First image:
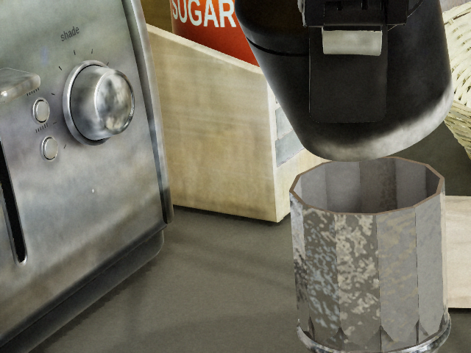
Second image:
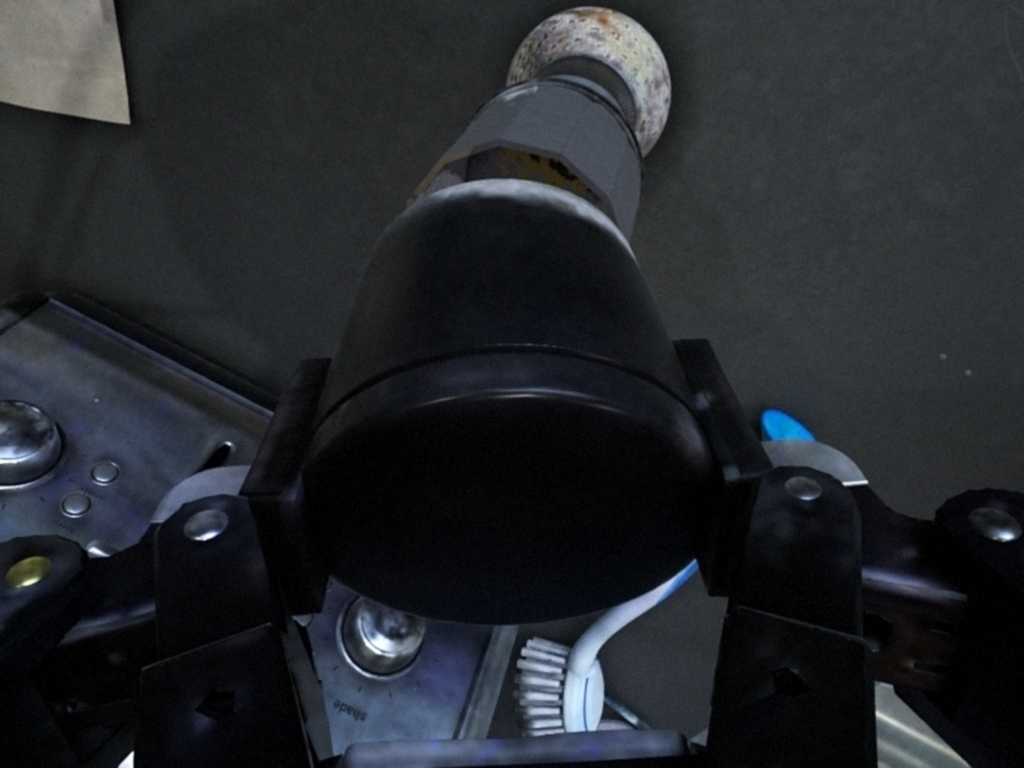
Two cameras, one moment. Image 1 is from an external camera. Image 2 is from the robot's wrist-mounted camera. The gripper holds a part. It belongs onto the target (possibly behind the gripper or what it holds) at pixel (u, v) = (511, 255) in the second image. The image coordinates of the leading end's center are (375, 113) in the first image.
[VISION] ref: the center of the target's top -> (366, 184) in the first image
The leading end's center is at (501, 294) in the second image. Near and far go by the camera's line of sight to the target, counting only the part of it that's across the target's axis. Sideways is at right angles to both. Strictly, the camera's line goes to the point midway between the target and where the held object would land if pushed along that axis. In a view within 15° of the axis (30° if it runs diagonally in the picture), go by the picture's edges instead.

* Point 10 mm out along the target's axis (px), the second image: (500, 275)
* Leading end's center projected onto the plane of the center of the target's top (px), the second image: (527, 240)
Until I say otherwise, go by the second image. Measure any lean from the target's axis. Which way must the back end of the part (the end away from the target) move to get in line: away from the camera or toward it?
Toward it
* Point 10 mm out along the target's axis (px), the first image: (365, 155)
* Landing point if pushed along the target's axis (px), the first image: (378, 188)
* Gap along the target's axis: 0.025 m
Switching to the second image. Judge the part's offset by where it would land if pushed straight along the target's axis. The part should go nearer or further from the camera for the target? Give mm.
Further, 5 mm.
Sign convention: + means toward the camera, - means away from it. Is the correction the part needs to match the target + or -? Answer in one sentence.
The correction is -.
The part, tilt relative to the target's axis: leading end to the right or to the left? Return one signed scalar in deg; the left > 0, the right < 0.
17
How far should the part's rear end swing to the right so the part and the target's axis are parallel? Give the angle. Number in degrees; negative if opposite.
-17
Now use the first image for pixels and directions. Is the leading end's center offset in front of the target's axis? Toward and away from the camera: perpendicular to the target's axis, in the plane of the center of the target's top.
Yes
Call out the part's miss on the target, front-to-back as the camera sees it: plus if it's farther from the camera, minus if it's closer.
-4 mm
